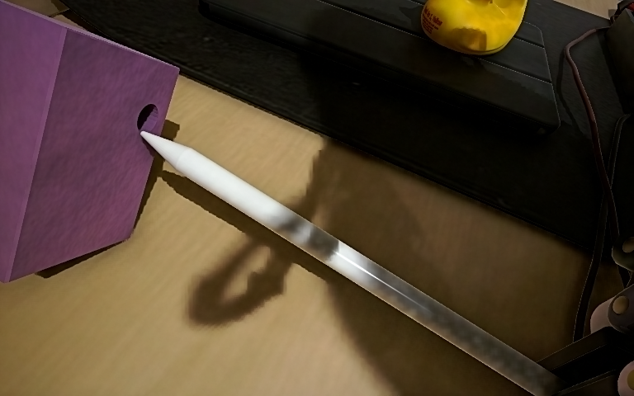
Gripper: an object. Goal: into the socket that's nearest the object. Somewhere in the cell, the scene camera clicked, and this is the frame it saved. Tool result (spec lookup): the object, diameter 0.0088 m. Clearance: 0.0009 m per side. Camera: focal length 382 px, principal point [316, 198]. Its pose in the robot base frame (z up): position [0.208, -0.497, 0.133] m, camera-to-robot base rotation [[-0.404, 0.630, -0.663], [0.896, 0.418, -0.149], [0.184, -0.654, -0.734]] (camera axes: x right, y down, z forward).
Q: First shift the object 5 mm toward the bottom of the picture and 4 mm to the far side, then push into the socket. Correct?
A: Not yet. That move goes the wrong way. Tilt the object's rear end 9° toward the top of the picture and 5° to the near side, pivoting on its leading end. Shift the object 5 mm toward the top of the picture and 4 mm to the far side. Then slide it straight in.
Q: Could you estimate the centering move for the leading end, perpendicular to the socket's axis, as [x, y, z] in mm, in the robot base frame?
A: [-6.4, -0.3, 0.5]
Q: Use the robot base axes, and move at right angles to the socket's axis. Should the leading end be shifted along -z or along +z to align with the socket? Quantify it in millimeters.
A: 0 mm
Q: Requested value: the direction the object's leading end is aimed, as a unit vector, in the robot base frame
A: [-0.01, -0.99, 0.17]
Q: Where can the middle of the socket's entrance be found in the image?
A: [148, 119]
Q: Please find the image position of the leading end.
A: [141, 132]
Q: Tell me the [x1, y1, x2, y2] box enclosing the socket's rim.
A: [137, 103, 158, 133]
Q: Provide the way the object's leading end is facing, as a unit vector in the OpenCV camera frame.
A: [-0.85, -0.53, 0.03]
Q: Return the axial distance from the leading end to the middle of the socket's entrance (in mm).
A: 2 mm
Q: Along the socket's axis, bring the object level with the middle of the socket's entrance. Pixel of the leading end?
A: [135, 130]
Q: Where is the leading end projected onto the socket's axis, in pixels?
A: [153, 121]
